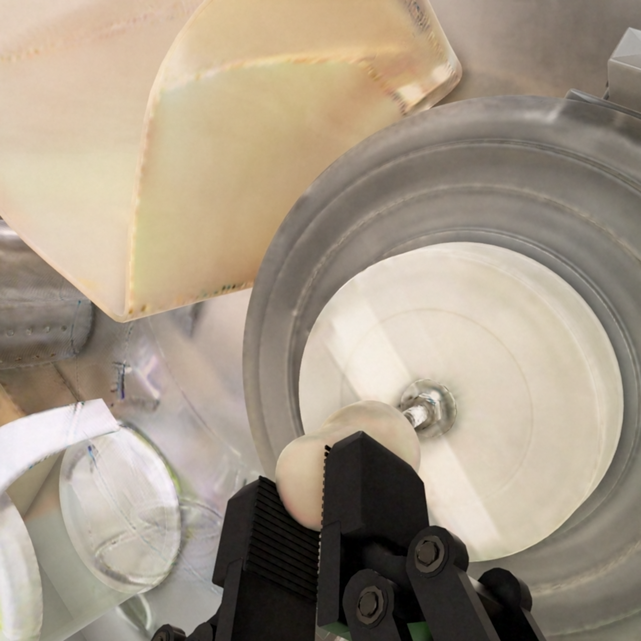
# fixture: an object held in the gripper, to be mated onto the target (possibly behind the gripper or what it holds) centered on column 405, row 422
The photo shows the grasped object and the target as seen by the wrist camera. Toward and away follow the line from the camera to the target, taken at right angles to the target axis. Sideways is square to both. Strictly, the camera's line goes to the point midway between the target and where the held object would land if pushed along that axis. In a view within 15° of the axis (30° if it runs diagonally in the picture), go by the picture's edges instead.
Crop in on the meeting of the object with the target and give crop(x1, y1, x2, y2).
crop(300, 340, 490, 530)
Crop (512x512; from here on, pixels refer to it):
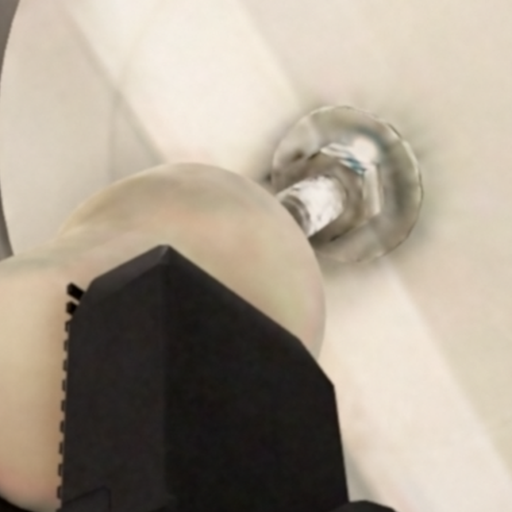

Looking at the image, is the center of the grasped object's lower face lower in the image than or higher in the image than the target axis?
Lower

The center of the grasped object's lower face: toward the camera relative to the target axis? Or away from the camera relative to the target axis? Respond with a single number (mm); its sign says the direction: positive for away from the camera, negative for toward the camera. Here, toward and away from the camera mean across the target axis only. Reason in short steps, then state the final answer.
Leading end at (202, 293), target at (283, 221)
Gap along the axis ≈ 14.2 mm
Pushed straight on, it lands at (269, 251)
Its miss has a component of 28.0 px away from the camera
Scale that way ≈ 9.91 px/mm
Offset = 28.0 / 9.91 = 2.8 mm
Answer: 2.8

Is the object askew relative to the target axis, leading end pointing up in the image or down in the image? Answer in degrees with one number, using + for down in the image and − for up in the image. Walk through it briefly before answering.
Leading end at (202, 293)
20 mm back along its center line: (82, 363)
If it were straight, that would be at (82, 368)
The difference has a component of 4.2 px up in the image
At about 14.44 px/mm, that's 4.2 / 14.44 = 0.3 mm
Its tail end leans asin(0.3 / 20) = 1° that way, so its leading end points down in the image
Answer: 1
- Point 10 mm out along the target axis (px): (238, 248)
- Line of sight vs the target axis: 26°
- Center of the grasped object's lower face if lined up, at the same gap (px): (217, 260)
